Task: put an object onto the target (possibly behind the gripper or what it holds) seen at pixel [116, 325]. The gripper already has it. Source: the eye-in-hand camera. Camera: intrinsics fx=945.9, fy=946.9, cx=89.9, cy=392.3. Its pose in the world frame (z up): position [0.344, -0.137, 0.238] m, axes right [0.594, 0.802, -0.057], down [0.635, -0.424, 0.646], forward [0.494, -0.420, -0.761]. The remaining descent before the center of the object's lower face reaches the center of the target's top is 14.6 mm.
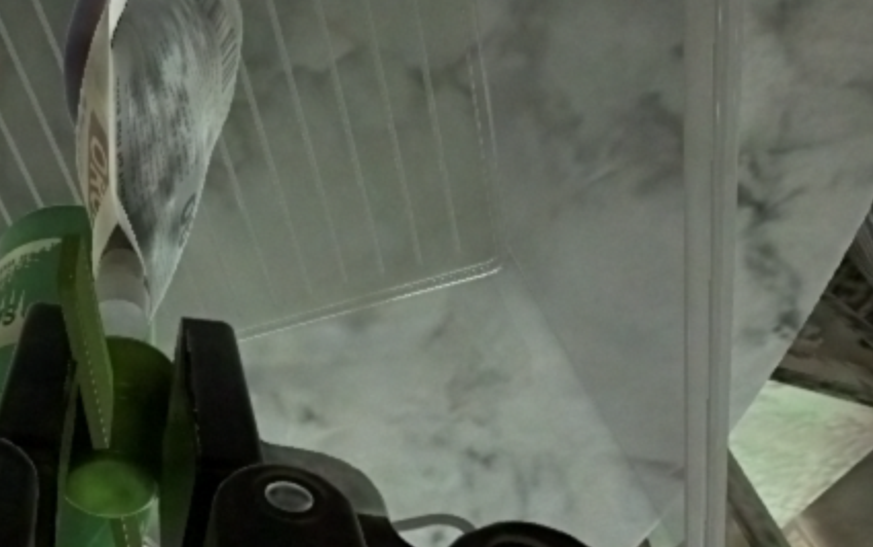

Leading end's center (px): [116, 373]
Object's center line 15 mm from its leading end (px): [110, 455]
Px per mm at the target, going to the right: 6.6
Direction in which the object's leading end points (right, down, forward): [0.07, -0.71, 0.70]
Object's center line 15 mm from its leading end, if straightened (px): [111, 448]
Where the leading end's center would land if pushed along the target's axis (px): [119, 312]

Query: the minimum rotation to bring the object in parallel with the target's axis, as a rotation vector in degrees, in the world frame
[-4, -4, 0]

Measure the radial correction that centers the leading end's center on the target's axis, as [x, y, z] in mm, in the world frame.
[1.7, -1.8, 0.0]

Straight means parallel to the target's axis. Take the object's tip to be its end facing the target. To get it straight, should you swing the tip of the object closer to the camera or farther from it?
farther

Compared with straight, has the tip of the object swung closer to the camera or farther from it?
closer

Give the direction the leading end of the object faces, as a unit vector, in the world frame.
[-0.07, 0.07, -1.00]

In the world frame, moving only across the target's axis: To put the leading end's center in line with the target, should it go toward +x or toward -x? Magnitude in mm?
+x, 1.7 mm

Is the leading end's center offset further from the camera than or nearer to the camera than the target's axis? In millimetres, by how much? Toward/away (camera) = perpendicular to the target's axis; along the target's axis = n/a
Nearer, 2.5 mm

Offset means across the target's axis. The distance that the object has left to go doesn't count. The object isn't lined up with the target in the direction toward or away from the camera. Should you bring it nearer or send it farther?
Farther

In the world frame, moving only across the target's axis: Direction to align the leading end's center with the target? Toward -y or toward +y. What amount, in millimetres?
-y, 1.8 mm
